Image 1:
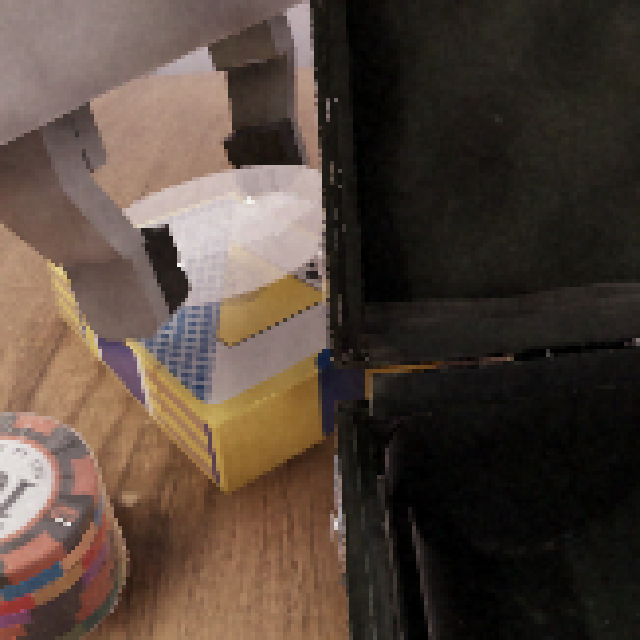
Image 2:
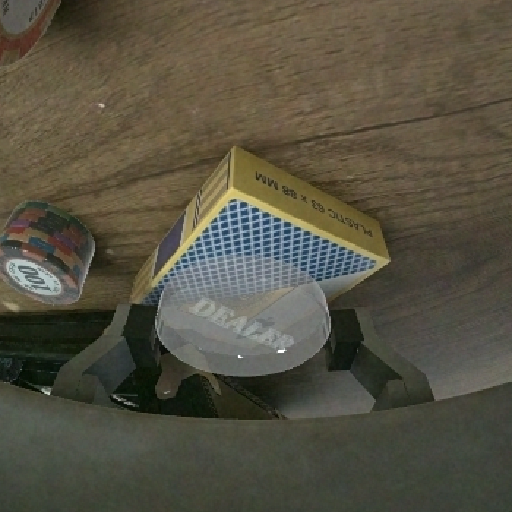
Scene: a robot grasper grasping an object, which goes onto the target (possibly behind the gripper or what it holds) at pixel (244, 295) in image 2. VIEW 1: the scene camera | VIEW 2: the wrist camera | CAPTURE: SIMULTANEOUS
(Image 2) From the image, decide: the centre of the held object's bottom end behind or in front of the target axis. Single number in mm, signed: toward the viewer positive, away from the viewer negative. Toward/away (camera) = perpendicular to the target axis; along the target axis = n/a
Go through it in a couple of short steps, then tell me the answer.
Image 2: leading end at (243,314), target at (244,295)
Image 1: leading end at (218,247), target at (225,276)
Let g be the gap along the axis, d the offset away from image 2's camera, and s the offset to the right in image 2
s ≈ -0.3 mm
In image 2 it looks 6.8 mm out along the axis: 0.86 g + 0.5 d = 6.8
In image 1 it looks -0.9 mm across the axis (right is positive): 0.88 d + 0.47 s = -0.9
Solving: g = 8.4 mm, d = -0.9 mm
Final answer: 0.9
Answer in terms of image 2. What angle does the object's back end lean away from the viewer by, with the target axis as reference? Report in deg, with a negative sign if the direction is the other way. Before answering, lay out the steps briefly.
If it were straight, the object would be seen about 63° from end-on
It's seen about 52° from end-on
Its back end leans 63 - 52 = 11° toward the viewer, so its leading end points away from the viewer
Final answer: -11
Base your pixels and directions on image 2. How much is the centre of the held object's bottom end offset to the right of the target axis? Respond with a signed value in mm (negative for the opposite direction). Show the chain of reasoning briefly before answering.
Leading end at (243,314), target at (244,295)
Gap along the axis ≈ 8.4 mm
Pushed straight on, it lands at (243,294)
Its miss has a component of 0.7 px to the left
Scale that way ≈ 2.66 px/mm
Offset = 0.7 / 2.66 = 0.3 mm
Final answer: -0.3
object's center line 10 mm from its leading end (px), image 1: (207,210)
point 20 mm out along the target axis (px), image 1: (216,204)
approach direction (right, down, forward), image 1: [0.07, 0.93, 0.36]
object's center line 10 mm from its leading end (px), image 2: (242,336)
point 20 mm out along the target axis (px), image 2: (243,344)
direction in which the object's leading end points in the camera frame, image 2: [-0.03, -0.50, 0.86]
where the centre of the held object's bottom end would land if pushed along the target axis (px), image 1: (222,276)
